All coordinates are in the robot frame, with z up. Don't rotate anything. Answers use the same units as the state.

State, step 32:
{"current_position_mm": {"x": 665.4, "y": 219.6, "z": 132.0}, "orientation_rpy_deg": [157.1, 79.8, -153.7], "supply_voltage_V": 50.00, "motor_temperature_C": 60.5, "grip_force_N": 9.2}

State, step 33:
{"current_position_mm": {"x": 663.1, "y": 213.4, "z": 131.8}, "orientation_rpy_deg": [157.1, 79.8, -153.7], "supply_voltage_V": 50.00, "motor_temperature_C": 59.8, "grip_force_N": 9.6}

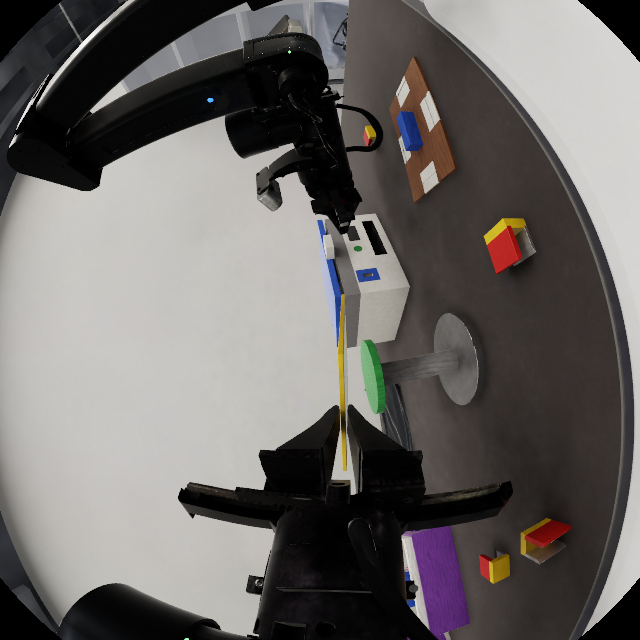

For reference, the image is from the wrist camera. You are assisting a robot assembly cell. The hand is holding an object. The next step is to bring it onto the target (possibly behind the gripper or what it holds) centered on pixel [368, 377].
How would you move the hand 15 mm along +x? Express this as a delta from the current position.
{"x": 15.0, "y": 0.0, "z": 0.0}
